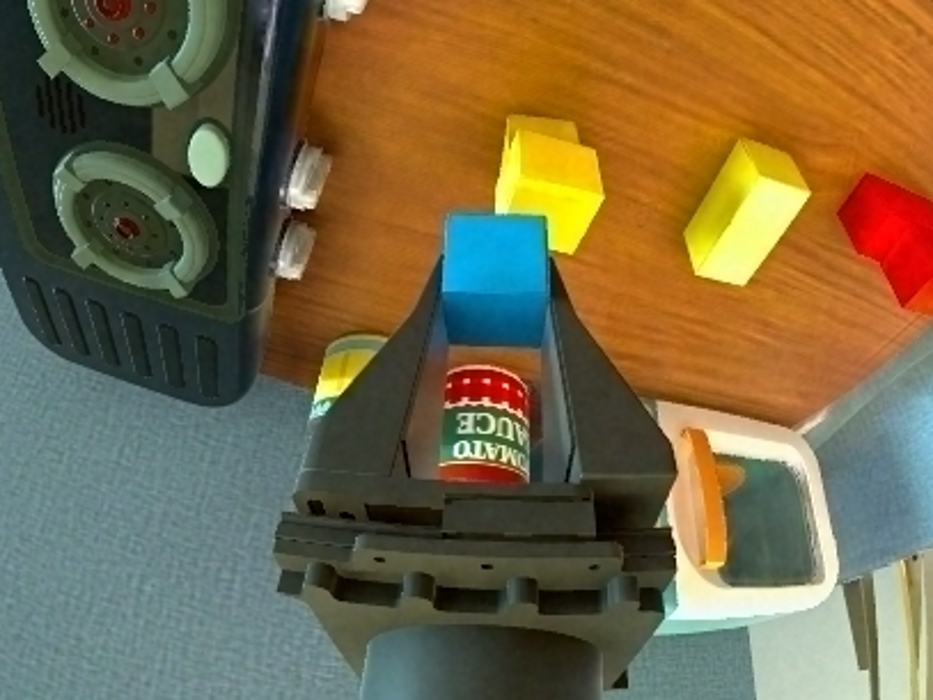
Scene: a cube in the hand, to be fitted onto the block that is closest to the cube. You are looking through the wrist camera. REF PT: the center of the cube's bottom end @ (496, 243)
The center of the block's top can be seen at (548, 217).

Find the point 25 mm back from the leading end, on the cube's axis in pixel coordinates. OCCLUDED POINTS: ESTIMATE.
(494, 310)
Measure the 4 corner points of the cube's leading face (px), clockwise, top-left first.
(447, 211), (547, 213), (540, 272), (451, 270)
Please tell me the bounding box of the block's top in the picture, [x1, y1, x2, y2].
[493, 174, 605, 256]
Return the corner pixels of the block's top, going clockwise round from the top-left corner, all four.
(518, 174), (605, 197), (574, 256), (493, 237)
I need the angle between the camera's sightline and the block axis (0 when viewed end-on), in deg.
41°
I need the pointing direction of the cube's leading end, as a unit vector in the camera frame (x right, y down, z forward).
[0.08, -0.79, 0.61]
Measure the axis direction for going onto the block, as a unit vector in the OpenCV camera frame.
[0.09, -0.72, 0.69]
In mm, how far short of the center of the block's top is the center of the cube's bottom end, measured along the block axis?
20.0 mm
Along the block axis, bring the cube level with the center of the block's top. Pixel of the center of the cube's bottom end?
(498, 202)
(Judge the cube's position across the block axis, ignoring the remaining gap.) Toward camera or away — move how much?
6.8 mm away from the camera.
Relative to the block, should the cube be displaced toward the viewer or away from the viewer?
Away from the viewer
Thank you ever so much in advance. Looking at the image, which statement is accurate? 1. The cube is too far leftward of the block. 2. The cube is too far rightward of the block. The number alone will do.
1
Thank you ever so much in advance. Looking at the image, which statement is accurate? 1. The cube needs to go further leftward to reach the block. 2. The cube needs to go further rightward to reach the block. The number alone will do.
2
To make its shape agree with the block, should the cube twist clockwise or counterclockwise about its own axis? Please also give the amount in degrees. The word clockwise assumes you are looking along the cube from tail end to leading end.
clockwise, 15°
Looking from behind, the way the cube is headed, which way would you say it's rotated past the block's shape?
Counterclockwise.
